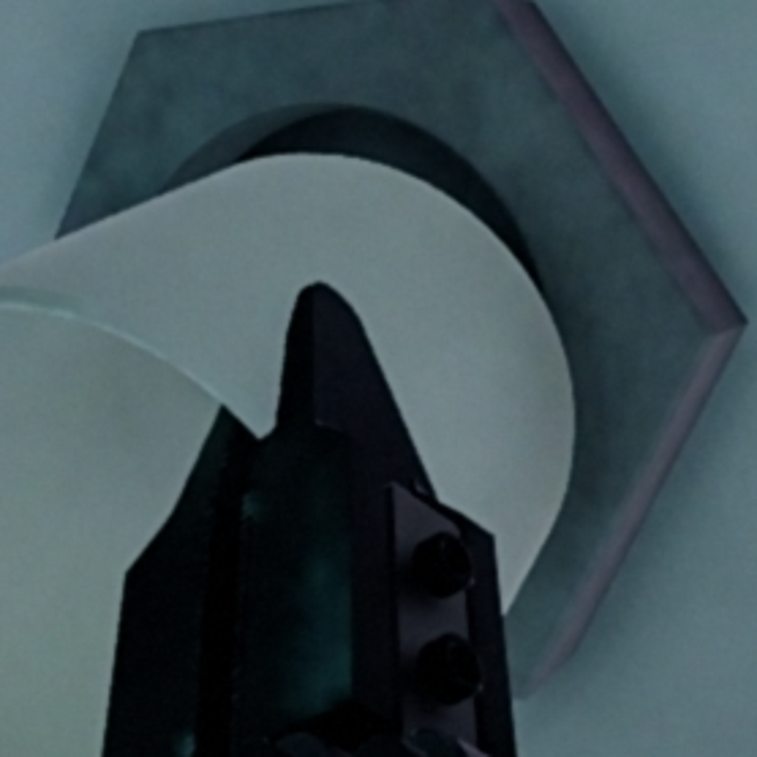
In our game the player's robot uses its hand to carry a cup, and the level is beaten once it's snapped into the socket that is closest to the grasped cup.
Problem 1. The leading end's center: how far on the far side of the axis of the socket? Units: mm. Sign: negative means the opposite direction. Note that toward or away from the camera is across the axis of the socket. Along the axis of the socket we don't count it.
-7
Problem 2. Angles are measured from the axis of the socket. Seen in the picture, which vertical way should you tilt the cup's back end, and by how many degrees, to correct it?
Up, 14°
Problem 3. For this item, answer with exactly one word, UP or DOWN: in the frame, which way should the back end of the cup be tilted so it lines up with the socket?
UP
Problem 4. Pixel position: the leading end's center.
[340, 386]
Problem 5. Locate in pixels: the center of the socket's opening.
[317, 343]
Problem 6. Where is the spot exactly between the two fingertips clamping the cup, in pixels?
[309, 290]
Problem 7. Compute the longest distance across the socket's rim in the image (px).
485 px
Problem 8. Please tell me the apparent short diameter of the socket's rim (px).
429 px
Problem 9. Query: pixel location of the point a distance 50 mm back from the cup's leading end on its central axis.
[180, 528]
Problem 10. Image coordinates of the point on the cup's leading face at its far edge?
[150, 426]
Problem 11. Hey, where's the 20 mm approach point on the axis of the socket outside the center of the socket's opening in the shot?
[258, 355]
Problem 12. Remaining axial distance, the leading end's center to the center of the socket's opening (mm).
10 mm
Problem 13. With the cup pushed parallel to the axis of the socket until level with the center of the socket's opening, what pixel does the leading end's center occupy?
[366, 379]
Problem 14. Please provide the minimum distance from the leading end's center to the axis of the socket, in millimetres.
10 mm
